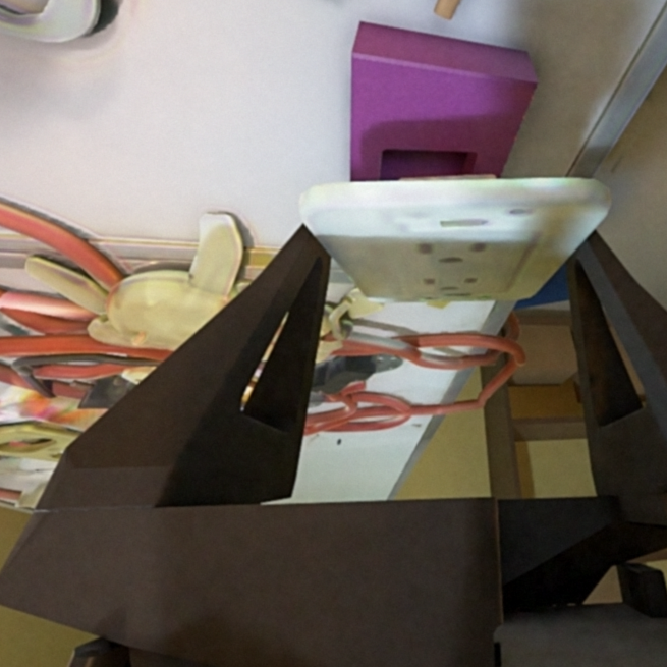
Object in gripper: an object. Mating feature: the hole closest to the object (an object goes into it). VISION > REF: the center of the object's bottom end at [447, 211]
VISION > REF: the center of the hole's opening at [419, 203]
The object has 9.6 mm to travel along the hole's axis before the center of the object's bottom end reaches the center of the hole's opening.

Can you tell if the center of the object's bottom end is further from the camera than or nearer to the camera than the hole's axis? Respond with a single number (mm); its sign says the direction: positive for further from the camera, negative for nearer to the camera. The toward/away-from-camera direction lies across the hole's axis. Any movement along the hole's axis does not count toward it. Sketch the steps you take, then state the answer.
Leading end at [447, 211], hole at [419, 203]
Gap along the axis ≈ 9.6 mm
Pushed straight in, it lands at [446, 193]
Its miss has a component of 9.8 px nearer to the camera
Scale that way ≈ 1.57 px/mm
Offset = 9.8 / 1.57 = 6.2 mm
=> -6.2
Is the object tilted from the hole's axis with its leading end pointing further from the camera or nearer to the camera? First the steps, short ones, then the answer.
If it were straight, the object would be seen about 51° from end-on
It's seen about 65° from end-on
Its rear end leans 65 - 51 = 14° further from the camera, so its leading end points nearer to the camera
=> Nearer
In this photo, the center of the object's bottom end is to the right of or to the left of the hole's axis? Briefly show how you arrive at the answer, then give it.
Leading end at [447, 211], hole at [419, 203]
Gap along the axis ≈ 9.6 mm
Pushed straight in, it lands at [446, 193]
Its miss has a component of 27.7 px to the right
Scale that way ≈ 2.42 px/mm
Offset = 27.7 / 2.42 = 11.4 mm
=> Right
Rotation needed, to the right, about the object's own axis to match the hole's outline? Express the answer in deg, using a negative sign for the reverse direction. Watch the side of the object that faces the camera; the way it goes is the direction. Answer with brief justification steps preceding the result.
Across its leading end, its midline runs from [405, 211] to [489, 212]
Matched to the hole, that would run from [405, 207] to [488, 215]
So it's rolled about 11° to the left
=> 11
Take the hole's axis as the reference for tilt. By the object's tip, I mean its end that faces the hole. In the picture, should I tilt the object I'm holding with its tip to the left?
Yes
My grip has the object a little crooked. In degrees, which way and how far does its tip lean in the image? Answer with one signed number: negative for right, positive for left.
-3°
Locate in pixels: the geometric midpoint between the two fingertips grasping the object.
[451, 218]
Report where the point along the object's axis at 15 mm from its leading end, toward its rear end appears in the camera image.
[446, 248]
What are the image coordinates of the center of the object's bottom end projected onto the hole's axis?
[418, 221]
